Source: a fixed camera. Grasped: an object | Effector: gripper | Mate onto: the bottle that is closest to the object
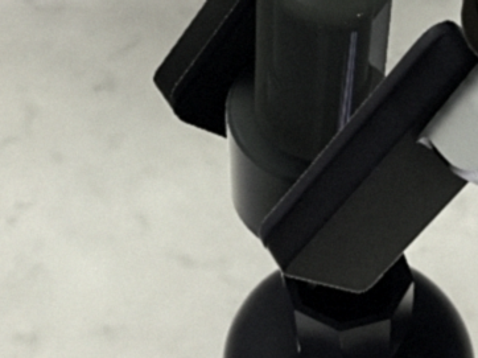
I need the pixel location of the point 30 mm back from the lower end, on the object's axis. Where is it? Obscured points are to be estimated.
[322, 39]
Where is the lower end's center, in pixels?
[313, 192]
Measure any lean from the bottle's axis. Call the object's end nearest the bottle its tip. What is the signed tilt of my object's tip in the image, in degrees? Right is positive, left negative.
-5°
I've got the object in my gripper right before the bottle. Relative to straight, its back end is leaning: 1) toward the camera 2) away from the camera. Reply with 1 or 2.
2
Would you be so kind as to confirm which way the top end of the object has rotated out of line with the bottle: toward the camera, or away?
Away
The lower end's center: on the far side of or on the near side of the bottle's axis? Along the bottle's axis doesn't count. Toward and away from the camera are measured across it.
far side
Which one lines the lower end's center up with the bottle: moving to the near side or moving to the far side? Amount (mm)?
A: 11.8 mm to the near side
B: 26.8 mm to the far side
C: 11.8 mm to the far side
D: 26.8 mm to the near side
A
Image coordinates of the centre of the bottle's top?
[347, 272]
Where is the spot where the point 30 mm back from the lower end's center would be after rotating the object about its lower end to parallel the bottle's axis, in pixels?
[301, 44]
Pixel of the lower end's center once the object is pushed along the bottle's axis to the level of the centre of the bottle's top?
[315, 210]
